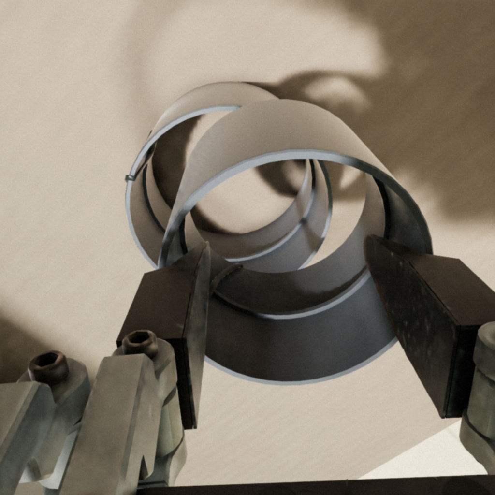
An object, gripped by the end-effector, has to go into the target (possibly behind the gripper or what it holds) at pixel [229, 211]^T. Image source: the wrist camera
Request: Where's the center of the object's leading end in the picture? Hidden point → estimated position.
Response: (276,196)
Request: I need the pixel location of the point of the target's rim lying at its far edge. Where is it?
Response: (242,294)
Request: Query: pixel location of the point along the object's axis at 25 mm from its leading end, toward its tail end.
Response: (281,225)
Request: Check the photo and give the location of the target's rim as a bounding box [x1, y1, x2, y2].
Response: [131, 110, 328, 294]
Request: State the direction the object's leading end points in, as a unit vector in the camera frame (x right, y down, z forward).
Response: [-0.02, -0.47, 0.88]
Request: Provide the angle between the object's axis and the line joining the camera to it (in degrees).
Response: 22
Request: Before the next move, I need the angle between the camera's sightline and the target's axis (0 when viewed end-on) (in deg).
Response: 23
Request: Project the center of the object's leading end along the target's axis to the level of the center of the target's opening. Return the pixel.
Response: (270,175)
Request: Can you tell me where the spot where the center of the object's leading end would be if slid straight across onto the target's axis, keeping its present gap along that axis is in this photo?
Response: (230,236)
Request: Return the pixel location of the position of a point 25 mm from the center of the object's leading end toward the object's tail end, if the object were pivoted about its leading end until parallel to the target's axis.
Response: (283,225)
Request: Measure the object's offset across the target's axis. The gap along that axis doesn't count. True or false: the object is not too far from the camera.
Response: True
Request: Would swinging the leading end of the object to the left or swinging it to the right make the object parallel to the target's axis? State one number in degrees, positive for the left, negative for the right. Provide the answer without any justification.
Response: 1
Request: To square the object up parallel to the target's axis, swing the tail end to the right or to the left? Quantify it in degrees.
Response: 1° right
